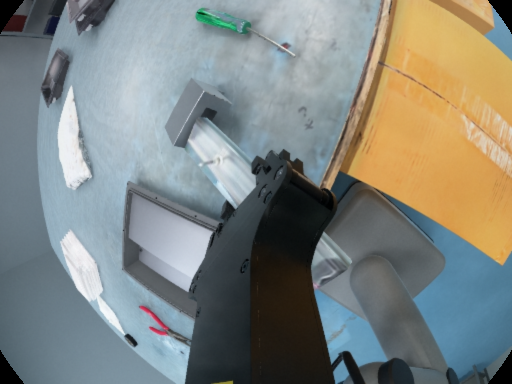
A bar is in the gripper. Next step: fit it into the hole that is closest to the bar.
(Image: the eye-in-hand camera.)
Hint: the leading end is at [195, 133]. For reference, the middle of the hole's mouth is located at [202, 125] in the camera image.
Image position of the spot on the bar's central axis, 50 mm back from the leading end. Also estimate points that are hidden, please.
[225, 165]
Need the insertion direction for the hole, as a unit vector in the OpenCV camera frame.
[-0.53, -0.70, 0.48]
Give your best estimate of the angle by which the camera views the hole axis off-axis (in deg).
38 deg
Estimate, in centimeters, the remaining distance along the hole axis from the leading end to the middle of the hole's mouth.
0.2 cm
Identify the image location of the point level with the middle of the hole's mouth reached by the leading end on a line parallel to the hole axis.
[194, 132]
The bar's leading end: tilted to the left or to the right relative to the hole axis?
Left
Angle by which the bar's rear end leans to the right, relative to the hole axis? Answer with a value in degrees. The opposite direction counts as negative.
7
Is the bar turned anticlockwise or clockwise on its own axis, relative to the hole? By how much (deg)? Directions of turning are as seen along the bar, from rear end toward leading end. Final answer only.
Anticlockwise, 6 deg
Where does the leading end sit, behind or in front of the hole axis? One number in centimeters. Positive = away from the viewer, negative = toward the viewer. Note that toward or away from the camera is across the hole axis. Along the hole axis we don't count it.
0.1
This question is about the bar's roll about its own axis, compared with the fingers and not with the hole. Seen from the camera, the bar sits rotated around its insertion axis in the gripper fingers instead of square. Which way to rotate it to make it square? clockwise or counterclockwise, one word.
clockwise
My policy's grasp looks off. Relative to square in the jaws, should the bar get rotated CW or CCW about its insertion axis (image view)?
CW
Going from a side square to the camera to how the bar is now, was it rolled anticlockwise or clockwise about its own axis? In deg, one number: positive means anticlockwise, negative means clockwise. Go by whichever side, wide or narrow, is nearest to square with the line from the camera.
31
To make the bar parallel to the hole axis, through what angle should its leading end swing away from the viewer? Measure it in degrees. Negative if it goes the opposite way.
5
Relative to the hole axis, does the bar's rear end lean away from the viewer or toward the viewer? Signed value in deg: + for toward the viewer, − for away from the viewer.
-5
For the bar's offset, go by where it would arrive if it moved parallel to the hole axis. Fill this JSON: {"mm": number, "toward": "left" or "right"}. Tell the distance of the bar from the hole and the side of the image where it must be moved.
{"mm": 9, "toward": "right"}
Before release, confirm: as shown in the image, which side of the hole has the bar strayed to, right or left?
Left
